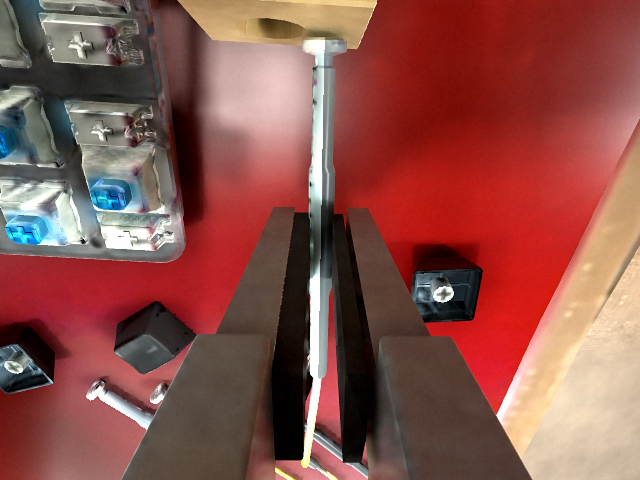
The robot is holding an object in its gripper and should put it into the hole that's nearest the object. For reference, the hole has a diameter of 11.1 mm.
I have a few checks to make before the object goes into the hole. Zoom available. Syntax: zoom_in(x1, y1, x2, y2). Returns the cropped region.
zoom_in(160, 0, 490, 330)
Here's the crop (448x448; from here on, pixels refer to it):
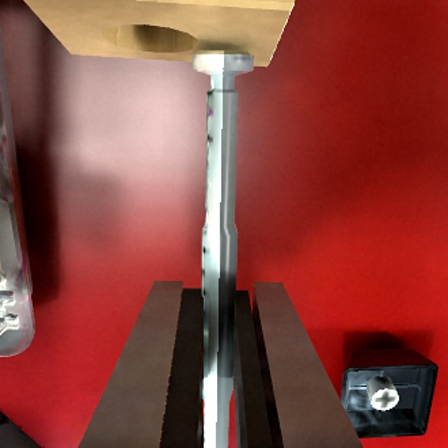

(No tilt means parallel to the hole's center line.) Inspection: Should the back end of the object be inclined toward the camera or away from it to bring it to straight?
The back end should be inclined 12.3° toward the camera.

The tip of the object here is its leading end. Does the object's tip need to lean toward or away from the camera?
It needs to lean away from the camera.

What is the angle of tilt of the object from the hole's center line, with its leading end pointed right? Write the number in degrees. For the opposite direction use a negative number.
-2.1

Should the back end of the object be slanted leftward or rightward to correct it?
It should be slanted leftward.

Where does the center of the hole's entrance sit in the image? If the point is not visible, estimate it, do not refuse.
(150, 39)

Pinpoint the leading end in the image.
(223, 50)

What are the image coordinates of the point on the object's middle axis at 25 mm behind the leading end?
(216, 258)

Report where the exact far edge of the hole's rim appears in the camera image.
(153, 52)

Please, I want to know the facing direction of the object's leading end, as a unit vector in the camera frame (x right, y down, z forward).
[0.03, -0.91, -0.40]

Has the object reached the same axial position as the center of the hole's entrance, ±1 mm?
Yes

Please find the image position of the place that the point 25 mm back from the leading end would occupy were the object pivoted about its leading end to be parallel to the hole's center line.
(211, 267)

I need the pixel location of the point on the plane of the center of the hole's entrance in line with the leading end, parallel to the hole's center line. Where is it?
(223, 44)
